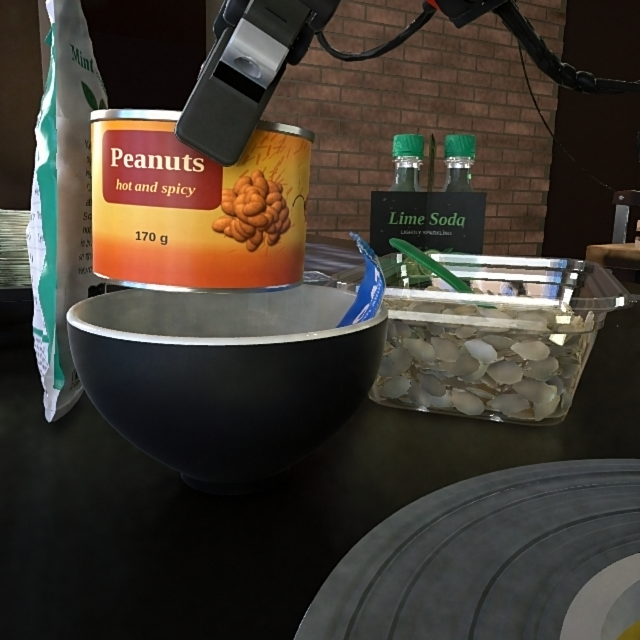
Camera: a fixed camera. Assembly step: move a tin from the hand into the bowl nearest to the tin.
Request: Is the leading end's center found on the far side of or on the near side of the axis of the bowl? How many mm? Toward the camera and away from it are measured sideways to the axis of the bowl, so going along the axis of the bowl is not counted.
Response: far side, 25.3 mm
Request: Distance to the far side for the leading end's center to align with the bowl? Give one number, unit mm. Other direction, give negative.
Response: -25.3
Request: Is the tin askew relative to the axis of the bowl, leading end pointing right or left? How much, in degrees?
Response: left, 3°
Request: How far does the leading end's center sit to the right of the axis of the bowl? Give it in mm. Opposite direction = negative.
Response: -12.1
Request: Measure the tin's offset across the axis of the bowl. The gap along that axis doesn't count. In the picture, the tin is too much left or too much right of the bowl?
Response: Too much left
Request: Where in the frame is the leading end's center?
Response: [201, 276]
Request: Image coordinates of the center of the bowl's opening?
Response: [233, 303]
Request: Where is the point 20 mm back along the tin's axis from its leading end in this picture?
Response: [202, 227]
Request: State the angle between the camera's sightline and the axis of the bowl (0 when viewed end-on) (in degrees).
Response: 80°
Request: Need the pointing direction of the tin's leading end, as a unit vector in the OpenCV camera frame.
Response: [-0.07, 0.98, 0.20]
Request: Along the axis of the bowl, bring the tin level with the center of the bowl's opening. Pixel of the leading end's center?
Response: [201, 292]
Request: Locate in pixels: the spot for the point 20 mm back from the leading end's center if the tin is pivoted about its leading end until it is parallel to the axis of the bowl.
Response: [200, 227]
